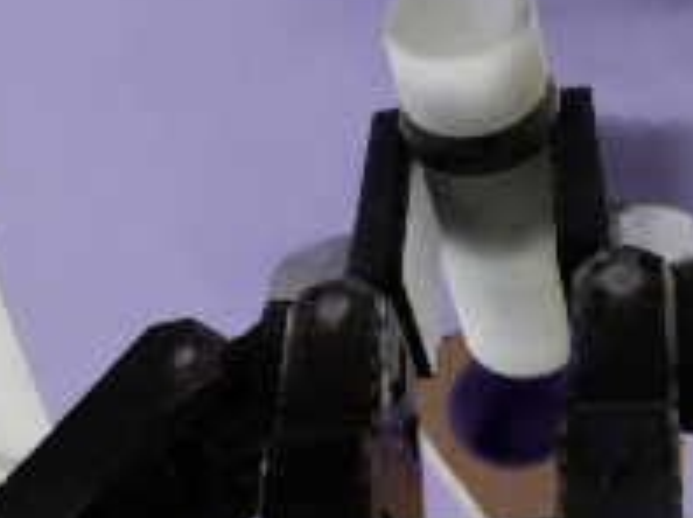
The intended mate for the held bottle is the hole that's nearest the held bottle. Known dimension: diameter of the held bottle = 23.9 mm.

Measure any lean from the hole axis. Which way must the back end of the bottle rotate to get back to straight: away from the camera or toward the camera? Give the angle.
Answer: Toward the camera, 5.9°

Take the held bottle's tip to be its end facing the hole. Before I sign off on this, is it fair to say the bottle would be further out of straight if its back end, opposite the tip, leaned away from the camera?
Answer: Yes
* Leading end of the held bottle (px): (529, 329)
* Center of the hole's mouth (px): (517, 403)
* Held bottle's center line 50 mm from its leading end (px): (489, 150)
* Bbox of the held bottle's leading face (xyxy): [468, 280, 590, 382]
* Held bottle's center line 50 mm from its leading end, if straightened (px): (491, 177)
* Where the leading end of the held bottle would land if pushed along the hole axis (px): (545, 394)
